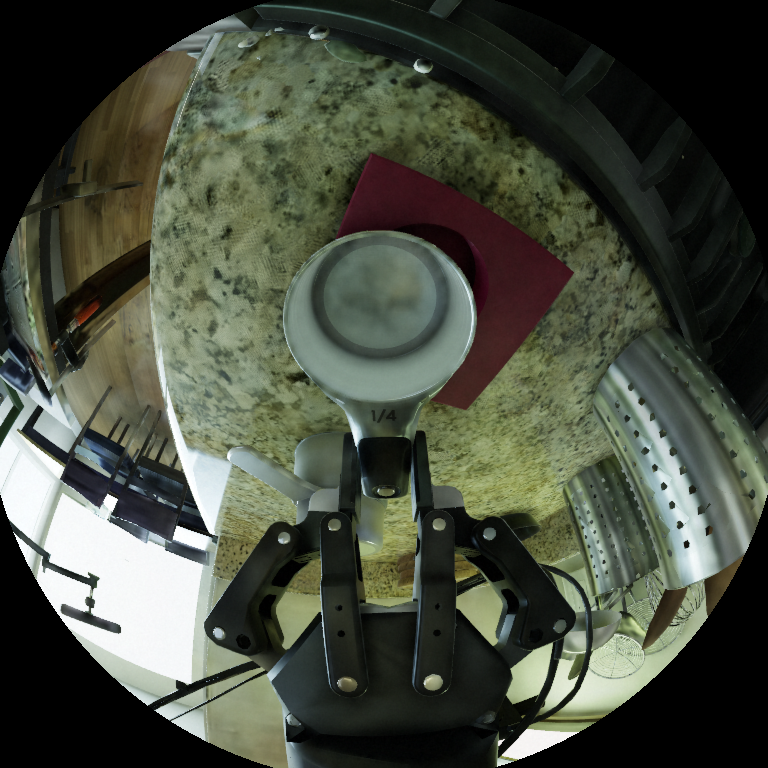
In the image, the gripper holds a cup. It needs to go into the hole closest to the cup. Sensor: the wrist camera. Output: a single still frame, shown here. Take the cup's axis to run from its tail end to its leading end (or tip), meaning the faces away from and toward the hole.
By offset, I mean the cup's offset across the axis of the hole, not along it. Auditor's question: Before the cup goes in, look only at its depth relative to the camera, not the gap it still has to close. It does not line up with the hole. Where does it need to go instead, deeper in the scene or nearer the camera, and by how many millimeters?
Deeper in the scene, 4.1 mm

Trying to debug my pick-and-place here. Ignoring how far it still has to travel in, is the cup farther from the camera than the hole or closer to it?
Closer

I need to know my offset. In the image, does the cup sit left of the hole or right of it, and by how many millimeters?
Left of it, 17.0 mm

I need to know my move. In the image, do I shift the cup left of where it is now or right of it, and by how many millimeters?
Right of it, 17.0 mm

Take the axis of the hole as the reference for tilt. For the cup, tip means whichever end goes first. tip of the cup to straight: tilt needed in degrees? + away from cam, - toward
-4.5°

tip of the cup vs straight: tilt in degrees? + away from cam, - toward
+4.5°

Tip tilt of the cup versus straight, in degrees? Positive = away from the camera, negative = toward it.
+4.5°
